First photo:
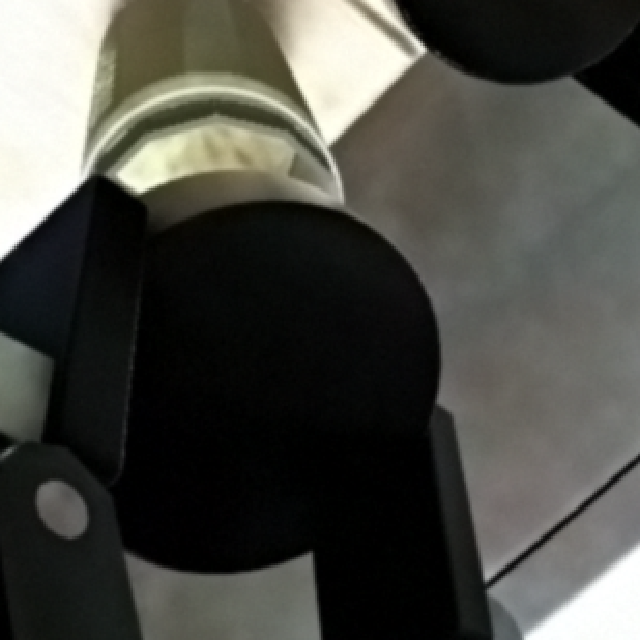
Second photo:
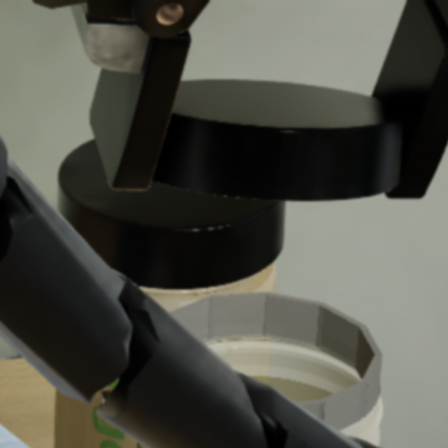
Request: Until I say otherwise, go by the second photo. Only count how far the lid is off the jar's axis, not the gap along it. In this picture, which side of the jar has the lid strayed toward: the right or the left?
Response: It has strayed toward the left.
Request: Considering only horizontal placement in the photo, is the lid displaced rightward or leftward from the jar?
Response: It's displaced leftward.
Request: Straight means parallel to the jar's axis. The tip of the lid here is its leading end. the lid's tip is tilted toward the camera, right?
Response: yes
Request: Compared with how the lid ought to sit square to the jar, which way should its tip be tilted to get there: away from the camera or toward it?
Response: Away from the camera
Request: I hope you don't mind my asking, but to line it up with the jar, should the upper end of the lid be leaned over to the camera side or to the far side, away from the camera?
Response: Camera side
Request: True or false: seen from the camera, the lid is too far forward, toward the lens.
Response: True
